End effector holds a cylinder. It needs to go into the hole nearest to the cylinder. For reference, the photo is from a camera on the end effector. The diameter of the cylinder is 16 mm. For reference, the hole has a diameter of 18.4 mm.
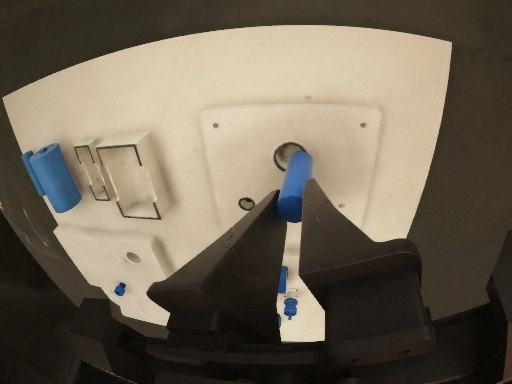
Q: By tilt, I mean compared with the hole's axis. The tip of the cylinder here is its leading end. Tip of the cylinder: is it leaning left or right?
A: Right.

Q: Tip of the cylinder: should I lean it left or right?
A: Left.

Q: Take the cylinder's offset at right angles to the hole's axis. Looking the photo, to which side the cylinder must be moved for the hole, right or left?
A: Left

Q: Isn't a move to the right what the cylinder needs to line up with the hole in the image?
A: No

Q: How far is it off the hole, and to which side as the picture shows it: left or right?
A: 6.3 mm to the right

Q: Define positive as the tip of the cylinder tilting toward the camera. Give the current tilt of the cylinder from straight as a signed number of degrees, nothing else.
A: -2.6

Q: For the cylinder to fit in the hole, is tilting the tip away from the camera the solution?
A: No

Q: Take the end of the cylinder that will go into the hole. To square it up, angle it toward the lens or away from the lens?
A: Toward the lens
